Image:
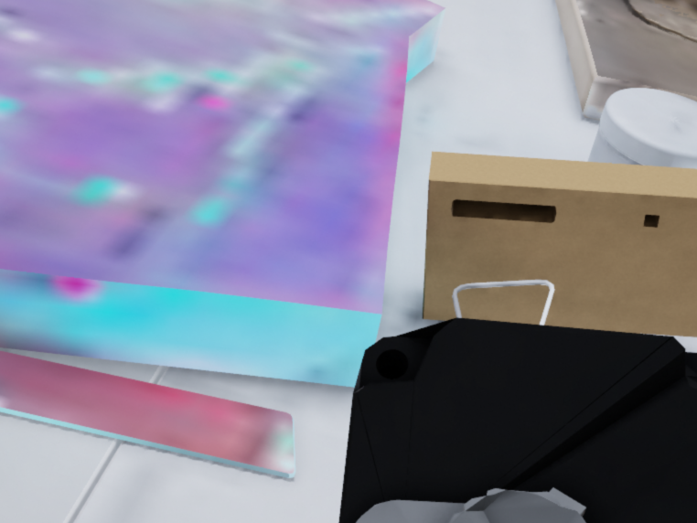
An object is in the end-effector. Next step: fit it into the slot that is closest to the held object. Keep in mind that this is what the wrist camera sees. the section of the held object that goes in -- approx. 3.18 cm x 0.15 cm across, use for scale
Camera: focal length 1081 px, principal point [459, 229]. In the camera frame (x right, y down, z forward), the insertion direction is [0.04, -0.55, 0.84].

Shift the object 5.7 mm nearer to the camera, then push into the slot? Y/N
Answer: No. That move goes the wrong way. Tilt the object's back end 2 deg further from the camera, pivoting on its leading end. Turn it 9 deg clockwise, as seen from its back end. Move the object 5.7 mm further from the camera. Then slide it straight in.
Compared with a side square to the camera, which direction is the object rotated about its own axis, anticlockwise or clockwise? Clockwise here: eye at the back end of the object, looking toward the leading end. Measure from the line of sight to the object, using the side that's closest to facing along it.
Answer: anticlockwise
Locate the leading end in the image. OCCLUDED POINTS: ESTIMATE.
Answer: [503, 282]
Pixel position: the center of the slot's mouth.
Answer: [503, 211]
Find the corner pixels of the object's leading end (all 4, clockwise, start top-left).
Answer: [459, 283], [547, 278], [548, 282], [460, 287]
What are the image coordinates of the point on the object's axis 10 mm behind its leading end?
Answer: [502, 300]
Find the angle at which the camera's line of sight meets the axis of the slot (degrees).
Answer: 32
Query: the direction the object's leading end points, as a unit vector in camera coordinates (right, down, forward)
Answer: [0.06, -0.51, 0.86]
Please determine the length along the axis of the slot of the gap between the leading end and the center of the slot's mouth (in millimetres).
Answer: 51.0
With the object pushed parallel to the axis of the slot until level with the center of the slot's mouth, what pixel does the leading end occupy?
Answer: [503, 197]
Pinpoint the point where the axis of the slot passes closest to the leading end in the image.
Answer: [503, 297]
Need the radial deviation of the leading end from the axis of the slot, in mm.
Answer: 5.7
